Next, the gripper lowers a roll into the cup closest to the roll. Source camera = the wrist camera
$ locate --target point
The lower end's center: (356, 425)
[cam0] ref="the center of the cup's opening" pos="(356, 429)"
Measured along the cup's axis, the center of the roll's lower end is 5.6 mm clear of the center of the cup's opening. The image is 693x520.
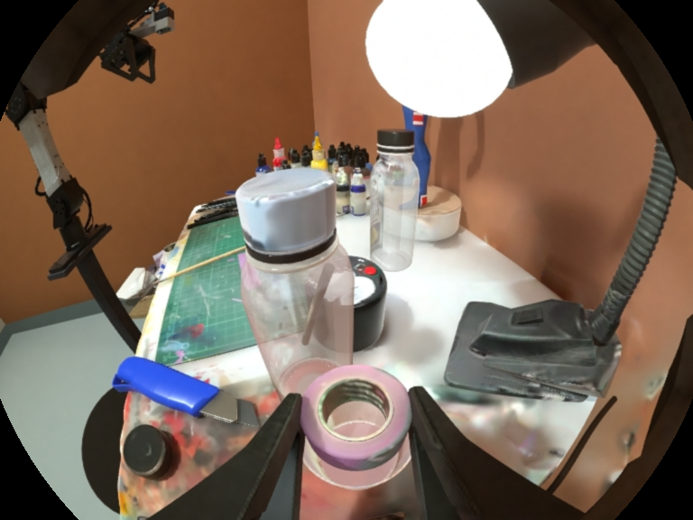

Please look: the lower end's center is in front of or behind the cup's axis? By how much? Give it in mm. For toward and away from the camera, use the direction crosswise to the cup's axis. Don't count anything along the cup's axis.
behind, 0.3 mm
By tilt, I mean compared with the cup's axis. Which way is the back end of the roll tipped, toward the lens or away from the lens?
Away from the lens
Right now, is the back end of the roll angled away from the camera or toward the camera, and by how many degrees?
Away from the camera, 5 degrees
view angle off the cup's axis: 18°
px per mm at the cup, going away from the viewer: 2.0
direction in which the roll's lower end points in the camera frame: [0.05, 0.87, 0.49]
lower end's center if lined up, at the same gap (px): (356, 426)
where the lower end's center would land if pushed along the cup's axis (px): (356, 429)
